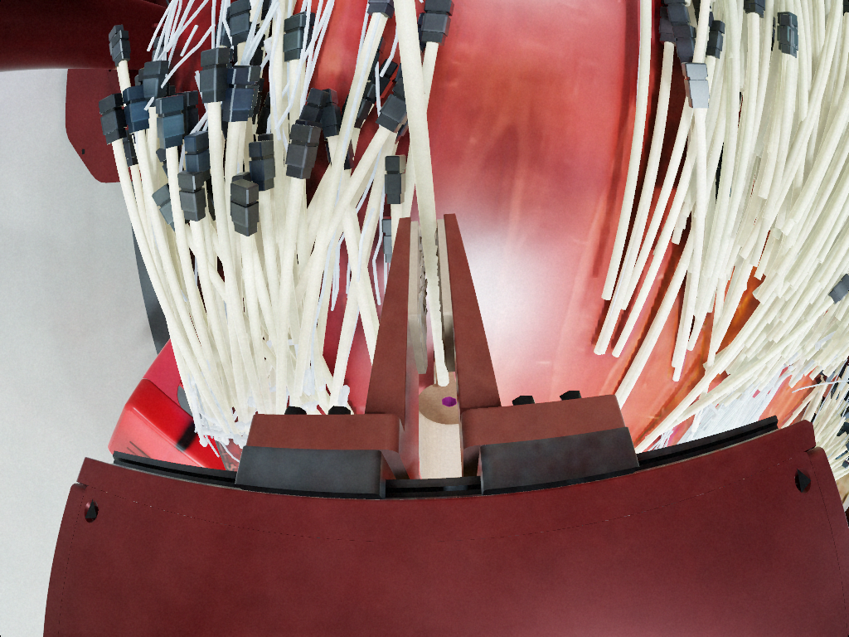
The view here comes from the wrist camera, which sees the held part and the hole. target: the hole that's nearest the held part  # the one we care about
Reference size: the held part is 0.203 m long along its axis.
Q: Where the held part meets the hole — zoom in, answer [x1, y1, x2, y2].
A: [380, 320, 490, 430]
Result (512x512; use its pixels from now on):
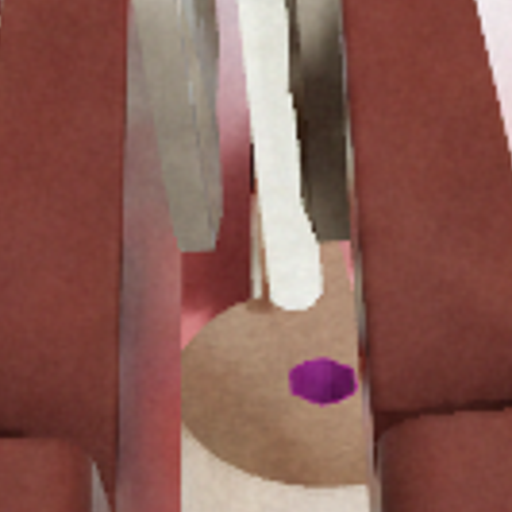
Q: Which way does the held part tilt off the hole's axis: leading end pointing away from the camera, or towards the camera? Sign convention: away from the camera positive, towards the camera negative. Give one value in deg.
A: +14.6
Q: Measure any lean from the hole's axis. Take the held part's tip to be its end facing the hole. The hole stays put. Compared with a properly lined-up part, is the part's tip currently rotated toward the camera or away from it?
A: The tip is rotated 14.6° away from the camera.
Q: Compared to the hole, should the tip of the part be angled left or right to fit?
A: Left.
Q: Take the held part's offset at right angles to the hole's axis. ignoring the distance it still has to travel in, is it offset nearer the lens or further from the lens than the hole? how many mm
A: further from the lens, 3 mm
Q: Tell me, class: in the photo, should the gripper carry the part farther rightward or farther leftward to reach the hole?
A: It should carry it farther rightward.
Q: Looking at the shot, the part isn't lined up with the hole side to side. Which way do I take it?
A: Right
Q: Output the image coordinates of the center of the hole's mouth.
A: (323, 381)
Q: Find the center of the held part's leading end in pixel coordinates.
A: (295, 288)
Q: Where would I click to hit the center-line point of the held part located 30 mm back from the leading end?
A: (275, 66)
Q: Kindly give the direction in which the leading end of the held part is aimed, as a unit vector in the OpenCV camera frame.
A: [0.09, 0.73, 0.68]
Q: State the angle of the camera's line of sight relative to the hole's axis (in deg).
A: 48.4 deg
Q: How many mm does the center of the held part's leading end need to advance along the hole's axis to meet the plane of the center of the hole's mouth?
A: 9 mm
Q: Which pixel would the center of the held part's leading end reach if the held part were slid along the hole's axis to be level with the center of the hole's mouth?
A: (295, 358)
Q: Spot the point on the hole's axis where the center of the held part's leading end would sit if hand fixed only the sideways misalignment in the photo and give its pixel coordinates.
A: (324, 311)
